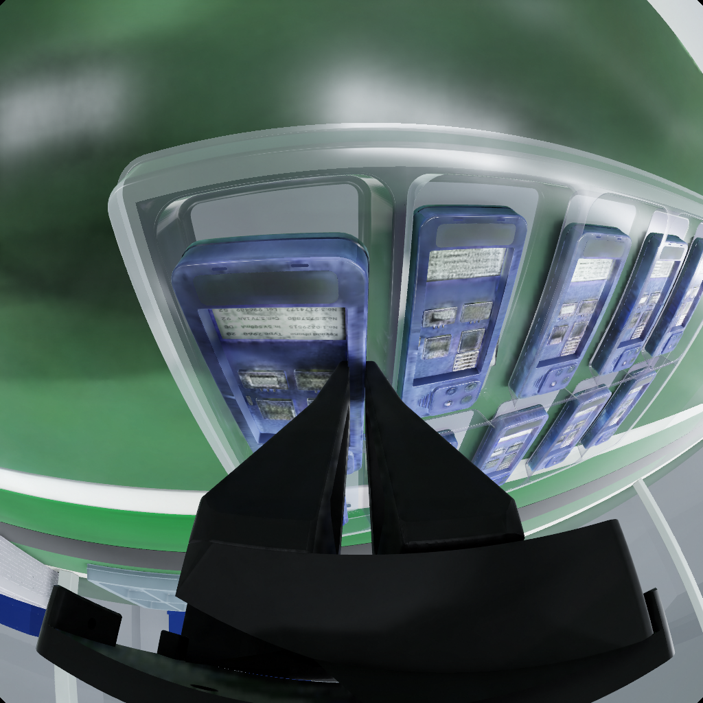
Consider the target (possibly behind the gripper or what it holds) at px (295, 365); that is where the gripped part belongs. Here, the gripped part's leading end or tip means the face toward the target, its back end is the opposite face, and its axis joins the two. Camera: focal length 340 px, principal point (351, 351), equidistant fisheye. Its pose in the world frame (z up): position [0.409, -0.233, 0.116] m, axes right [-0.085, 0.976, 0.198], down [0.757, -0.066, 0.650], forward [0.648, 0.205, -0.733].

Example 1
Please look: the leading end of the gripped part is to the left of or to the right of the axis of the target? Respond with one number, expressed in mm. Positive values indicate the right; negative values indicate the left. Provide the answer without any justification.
1.3
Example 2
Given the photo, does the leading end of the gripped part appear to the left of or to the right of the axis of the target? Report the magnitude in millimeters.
1.3 mm right
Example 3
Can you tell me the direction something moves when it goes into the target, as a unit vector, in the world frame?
[0.00, 0.00, -1.00]
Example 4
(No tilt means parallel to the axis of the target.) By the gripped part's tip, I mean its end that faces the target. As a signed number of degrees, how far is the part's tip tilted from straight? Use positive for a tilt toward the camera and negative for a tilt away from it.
+6°
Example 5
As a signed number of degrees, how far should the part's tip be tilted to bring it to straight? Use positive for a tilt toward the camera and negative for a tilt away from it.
-6°
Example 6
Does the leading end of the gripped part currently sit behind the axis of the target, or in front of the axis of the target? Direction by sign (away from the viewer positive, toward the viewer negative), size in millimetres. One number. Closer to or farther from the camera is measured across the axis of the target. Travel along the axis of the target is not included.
-5.3
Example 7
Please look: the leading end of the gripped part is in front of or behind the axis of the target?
in front
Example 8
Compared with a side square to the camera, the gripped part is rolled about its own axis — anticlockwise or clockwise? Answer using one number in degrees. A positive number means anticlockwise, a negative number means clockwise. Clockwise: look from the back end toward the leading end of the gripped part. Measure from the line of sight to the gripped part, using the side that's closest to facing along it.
12
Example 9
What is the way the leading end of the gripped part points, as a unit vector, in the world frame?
[-0.12, 0.21, -0.97]
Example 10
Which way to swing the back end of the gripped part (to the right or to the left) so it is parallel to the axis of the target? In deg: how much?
12° right
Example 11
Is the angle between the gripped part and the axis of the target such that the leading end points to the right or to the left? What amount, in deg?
12° right
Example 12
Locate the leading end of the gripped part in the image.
(299, 378)
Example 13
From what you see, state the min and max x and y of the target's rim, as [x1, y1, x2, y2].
[145, 172, 396, 466]
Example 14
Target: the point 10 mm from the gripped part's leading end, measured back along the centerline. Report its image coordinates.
(296, 399)
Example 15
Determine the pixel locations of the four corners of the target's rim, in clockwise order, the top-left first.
(145, 206), (396, 172), (379, 446), (247, 466)
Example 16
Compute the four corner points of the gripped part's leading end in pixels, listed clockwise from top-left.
(181, 239), (378, 230), (366, 450), (265, 447)
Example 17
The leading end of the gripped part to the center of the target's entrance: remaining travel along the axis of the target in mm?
13.8 mm
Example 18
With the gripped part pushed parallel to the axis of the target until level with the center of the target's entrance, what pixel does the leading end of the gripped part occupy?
(296, 356)
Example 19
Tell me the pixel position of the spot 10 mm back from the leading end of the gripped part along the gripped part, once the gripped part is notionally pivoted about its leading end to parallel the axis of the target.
(302, 397)
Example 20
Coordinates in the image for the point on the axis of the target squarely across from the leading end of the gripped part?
(297, 388)
